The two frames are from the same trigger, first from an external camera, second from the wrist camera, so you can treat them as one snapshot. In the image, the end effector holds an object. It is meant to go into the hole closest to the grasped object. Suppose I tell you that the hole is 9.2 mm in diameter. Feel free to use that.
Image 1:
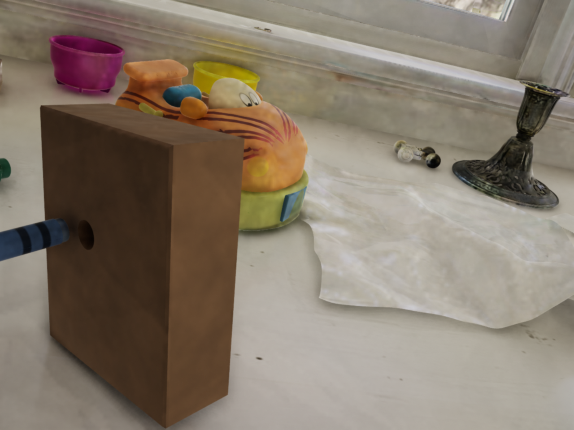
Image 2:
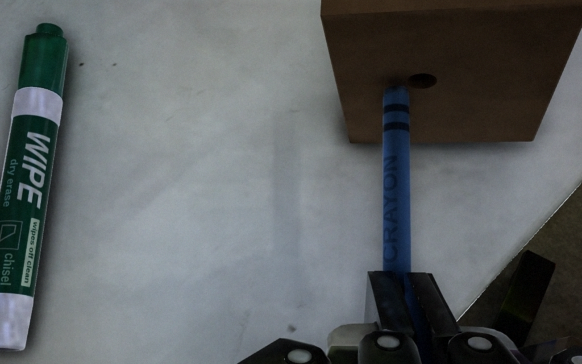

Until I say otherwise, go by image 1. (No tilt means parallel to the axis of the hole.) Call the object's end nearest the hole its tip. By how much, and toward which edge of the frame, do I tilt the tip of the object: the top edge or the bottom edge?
4° toward the bottom edge
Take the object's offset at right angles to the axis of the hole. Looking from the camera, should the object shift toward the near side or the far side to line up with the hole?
Near side
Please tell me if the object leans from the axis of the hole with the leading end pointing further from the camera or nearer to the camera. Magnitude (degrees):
Nearer, 1°
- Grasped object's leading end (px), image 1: (64, 229)
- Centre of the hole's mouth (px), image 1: (85, 234)
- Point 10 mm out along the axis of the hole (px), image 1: (53, 241)
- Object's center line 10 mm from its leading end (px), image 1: (31, 238)
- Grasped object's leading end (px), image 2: (396, 90)
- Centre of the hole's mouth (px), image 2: (421, 81)
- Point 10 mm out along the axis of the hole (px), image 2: (421, 110)
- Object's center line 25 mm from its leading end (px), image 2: (396, 167)
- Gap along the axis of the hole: 2.8 mm
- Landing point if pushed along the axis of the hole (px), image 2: (396, 81)
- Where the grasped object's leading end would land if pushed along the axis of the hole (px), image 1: (72, 227)
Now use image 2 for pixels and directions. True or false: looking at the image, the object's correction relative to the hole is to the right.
True
